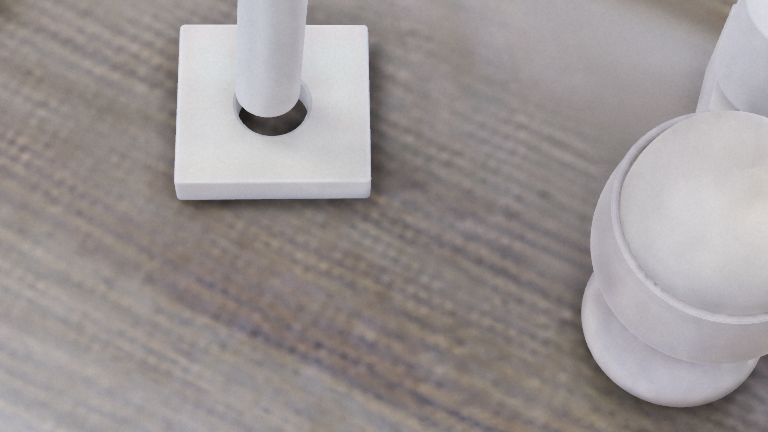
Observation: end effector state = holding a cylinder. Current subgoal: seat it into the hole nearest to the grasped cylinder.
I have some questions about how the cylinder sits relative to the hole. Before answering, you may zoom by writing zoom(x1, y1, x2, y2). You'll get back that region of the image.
zoom(170, 0, 410, 240)
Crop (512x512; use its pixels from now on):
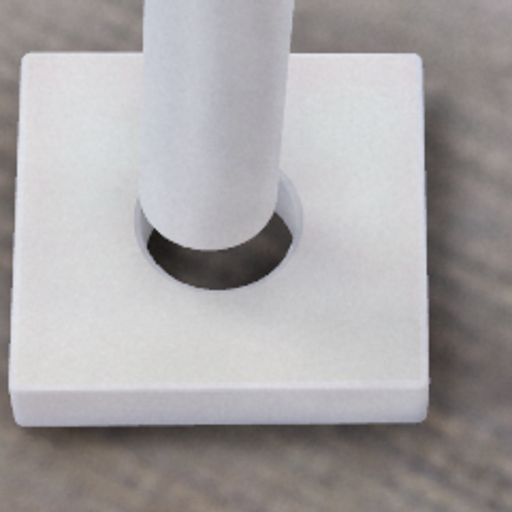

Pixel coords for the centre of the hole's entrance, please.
(218, 219)

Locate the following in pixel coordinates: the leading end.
(208, 194)

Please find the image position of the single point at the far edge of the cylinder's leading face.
(205, 137)

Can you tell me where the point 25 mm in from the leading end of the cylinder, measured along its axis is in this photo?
(212, 55)

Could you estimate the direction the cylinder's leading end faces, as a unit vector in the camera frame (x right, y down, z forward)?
[-0.08, 0.50, 0.86]

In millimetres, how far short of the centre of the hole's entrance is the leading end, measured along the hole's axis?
9.1 mm

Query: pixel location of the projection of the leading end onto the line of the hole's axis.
(216, 178)

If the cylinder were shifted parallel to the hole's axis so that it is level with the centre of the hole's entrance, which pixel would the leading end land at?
(210, 235)

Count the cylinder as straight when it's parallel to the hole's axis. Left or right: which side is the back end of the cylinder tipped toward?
Right

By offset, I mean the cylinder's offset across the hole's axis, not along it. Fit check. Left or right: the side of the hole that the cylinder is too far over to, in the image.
Left

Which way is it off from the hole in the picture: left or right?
Left

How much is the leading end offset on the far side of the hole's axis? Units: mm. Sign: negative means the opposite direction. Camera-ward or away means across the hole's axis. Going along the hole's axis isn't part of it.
-2.0

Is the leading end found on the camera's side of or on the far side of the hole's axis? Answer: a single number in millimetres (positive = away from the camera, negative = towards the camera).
-2.0

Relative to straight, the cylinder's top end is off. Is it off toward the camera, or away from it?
away

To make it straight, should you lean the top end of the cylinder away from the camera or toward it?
toward
